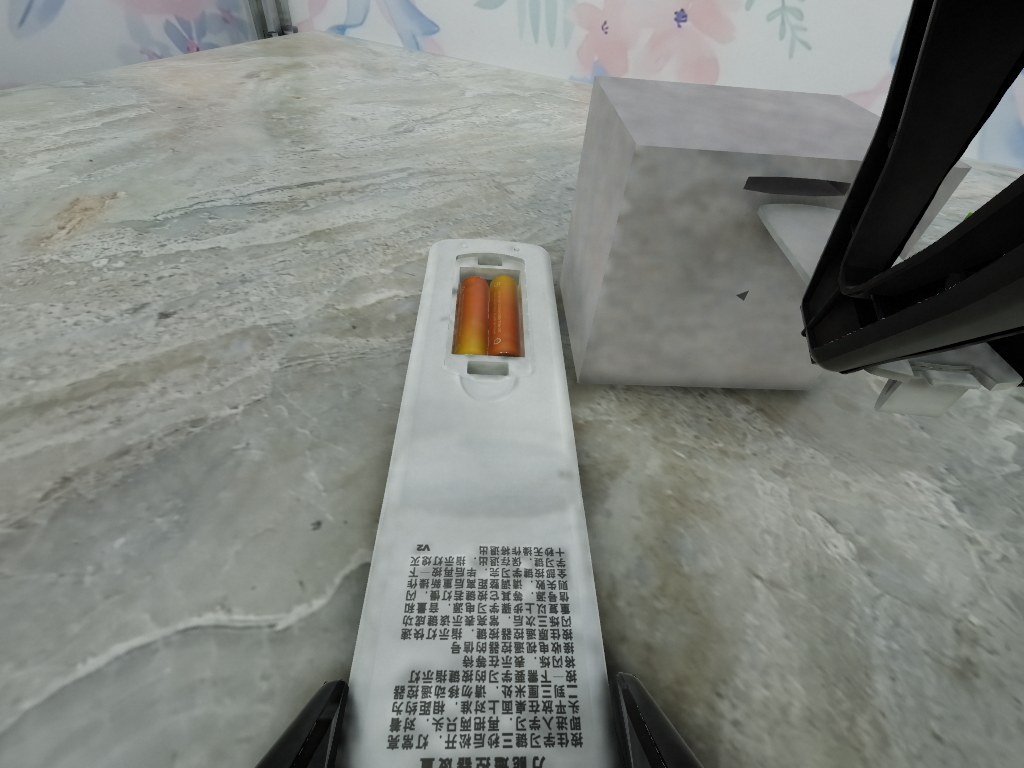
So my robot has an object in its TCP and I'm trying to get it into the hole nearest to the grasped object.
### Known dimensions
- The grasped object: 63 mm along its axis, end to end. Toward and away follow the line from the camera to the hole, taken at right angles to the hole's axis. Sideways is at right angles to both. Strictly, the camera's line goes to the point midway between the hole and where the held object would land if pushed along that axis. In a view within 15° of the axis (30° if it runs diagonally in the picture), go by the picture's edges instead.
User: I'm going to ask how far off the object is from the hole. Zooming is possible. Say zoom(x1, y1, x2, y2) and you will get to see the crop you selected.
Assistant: zoom(634, 70, 1024, 460)
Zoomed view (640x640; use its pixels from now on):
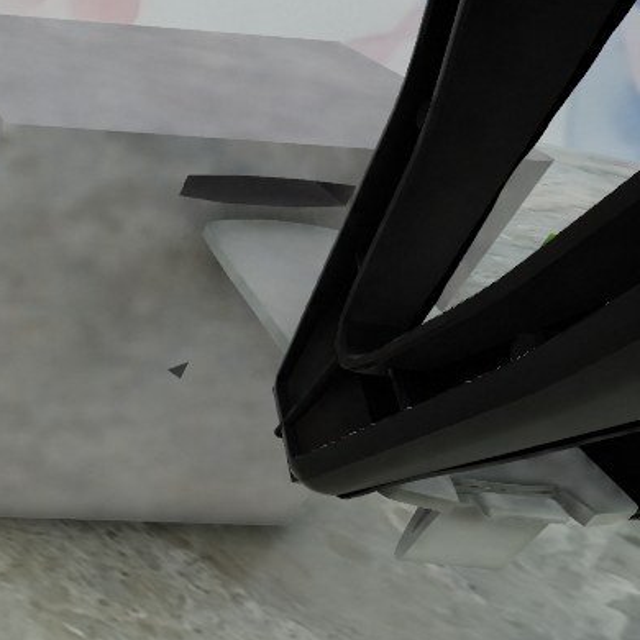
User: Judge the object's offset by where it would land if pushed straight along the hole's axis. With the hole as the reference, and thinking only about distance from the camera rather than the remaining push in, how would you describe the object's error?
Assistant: Further from the camera than the target
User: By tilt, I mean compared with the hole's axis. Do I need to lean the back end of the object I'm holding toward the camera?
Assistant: No.
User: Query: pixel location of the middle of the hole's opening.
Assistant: [267, 191]
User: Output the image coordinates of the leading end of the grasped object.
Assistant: [277, 228]
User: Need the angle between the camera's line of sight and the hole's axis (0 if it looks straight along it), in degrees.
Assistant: 38
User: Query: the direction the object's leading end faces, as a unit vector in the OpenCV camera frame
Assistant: [0.06, -0.70, 0.71]
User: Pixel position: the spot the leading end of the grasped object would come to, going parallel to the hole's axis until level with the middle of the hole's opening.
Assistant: [270, 221]
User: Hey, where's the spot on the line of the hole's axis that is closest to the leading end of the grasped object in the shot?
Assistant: [275, 198]
